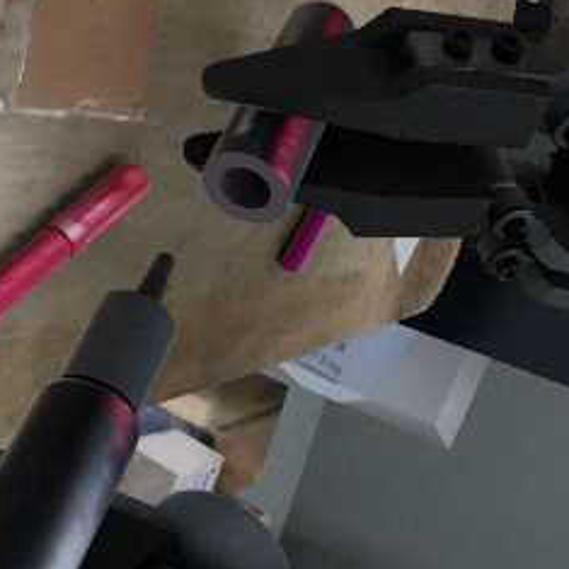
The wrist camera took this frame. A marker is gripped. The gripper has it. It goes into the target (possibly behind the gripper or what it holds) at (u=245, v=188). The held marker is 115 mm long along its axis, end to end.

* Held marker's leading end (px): (166, 257)
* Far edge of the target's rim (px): (236, 204)
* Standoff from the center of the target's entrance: 21 mm
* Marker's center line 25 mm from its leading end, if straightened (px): (88, 389)
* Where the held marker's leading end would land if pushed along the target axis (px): (216, 168)
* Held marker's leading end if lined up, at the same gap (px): (197, 279)

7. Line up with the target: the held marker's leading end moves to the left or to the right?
Right

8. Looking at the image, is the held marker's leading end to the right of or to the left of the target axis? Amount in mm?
6 mm left

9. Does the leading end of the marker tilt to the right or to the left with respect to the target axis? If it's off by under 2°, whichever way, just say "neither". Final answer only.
Left

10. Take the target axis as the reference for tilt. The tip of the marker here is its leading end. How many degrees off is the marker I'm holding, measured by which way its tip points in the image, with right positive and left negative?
-3°

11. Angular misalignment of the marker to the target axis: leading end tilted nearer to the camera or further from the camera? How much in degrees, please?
4° further

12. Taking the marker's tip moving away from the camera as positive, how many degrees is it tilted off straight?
4°
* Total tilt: 5°
